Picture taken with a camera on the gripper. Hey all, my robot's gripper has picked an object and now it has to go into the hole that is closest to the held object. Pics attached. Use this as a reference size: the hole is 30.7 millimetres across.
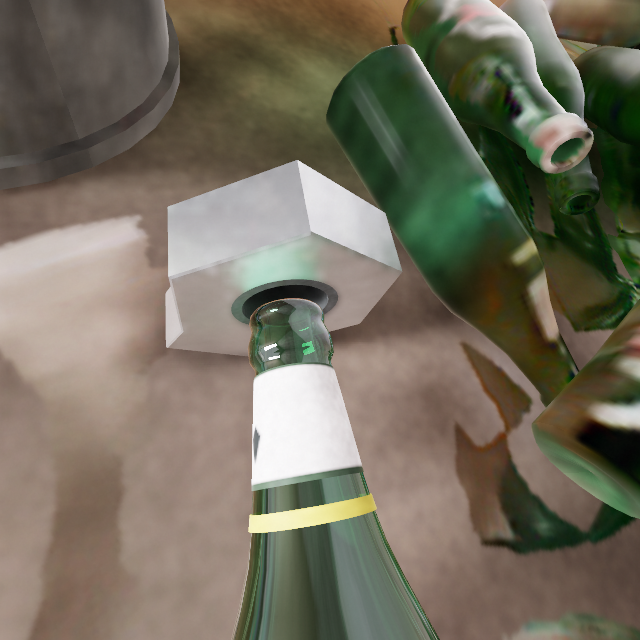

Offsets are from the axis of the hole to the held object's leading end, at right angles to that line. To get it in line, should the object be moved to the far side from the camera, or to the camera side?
To the camera side, 3 mm.

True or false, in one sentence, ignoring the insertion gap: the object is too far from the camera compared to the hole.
True, it is too far from the camera.
